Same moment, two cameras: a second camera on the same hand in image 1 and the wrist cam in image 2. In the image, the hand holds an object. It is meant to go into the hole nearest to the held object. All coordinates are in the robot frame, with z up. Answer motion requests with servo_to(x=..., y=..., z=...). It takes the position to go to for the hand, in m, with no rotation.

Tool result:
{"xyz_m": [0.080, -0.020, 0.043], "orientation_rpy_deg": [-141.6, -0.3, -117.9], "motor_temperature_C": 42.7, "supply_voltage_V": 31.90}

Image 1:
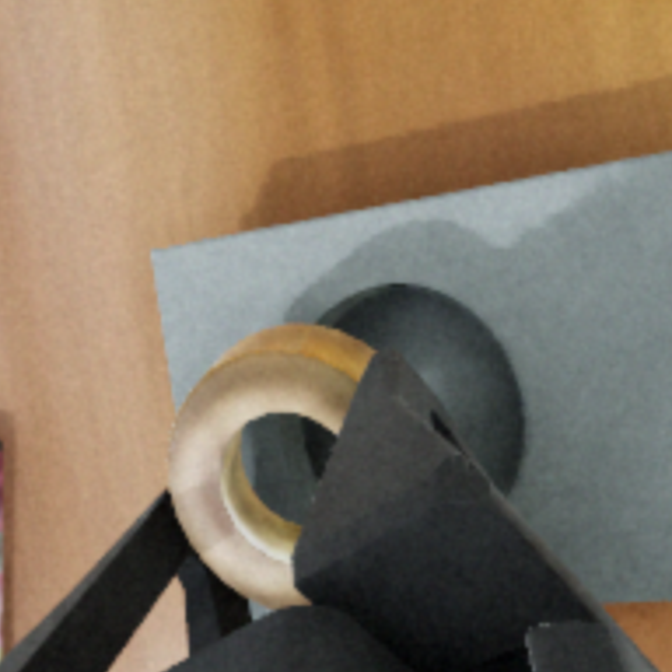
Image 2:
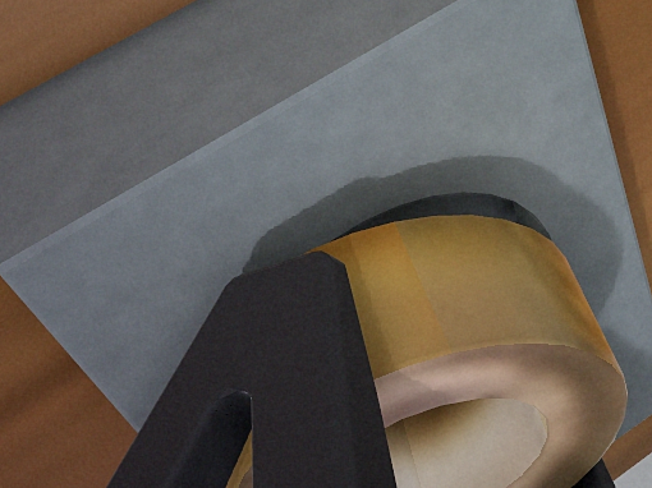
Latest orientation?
[-141.6, -0.3, -117.9]
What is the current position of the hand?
[0.080, -0.020, 0.043]
